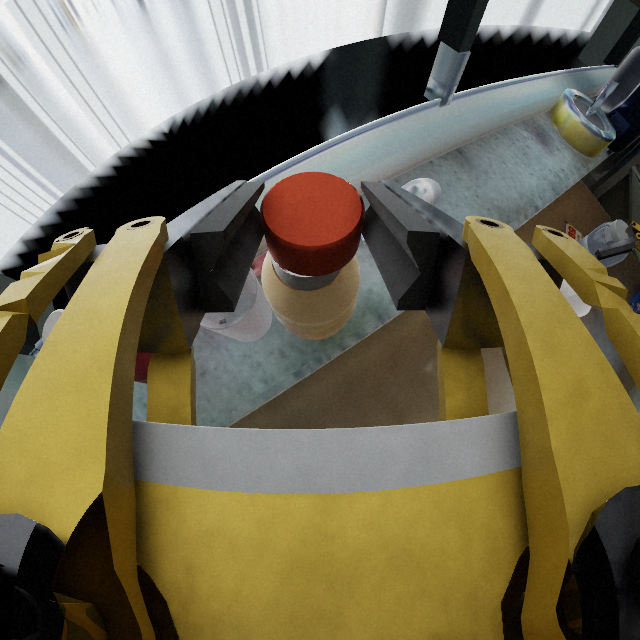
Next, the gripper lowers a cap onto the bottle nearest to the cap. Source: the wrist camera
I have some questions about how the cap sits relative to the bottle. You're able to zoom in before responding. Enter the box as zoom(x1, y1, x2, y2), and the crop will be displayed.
zoom(210, 160, 390, 340)
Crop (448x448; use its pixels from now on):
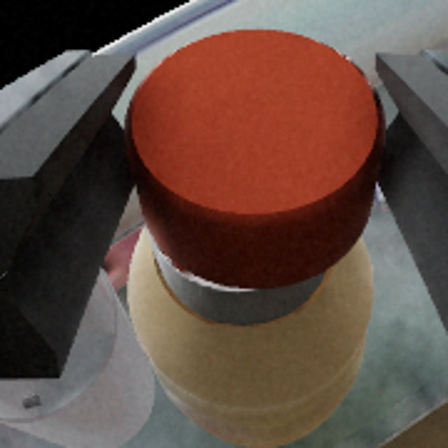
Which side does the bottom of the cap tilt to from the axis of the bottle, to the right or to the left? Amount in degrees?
left, 1°
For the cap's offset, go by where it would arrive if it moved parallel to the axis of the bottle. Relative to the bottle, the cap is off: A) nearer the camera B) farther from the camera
A
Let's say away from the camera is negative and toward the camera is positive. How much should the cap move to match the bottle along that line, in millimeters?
-2 mm
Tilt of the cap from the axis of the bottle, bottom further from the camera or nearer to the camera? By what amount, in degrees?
nearer, 8°
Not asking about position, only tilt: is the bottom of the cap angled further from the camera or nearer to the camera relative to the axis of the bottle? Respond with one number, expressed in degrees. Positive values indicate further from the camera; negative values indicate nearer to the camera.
-8
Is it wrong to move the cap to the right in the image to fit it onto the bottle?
Yes
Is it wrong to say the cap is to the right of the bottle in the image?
No
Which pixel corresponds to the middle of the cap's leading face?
(256, 187)
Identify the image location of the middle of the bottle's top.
(239, 205)
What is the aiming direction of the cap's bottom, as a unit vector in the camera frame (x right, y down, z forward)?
[0.00, 0.33, 0.94]
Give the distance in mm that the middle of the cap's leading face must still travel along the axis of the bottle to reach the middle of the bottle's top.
11 mm
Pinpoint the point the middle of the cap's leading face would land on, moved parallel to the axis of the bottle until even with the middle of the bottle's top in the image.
(258, 212)
